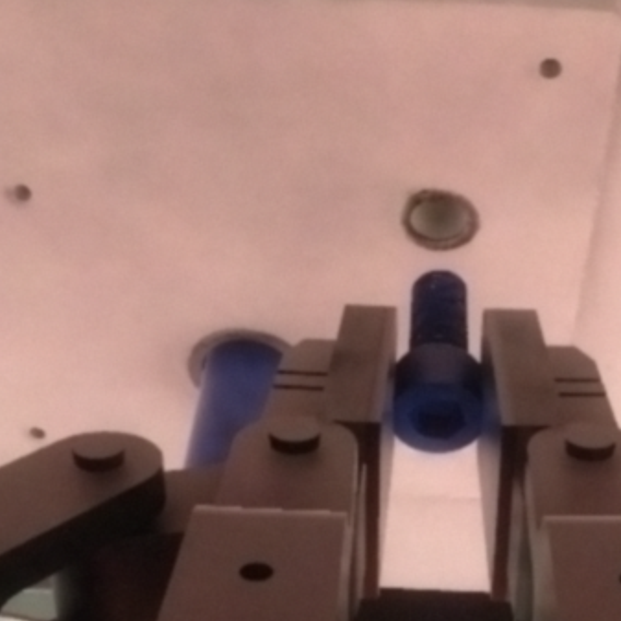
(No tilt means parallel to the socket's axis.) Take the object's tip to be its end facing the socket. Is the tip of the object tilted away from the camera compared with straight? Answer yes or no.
yes
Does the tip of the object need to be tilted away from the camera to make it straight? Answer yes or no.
no
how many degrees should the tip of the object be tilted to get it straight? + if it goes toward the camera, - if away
+7°
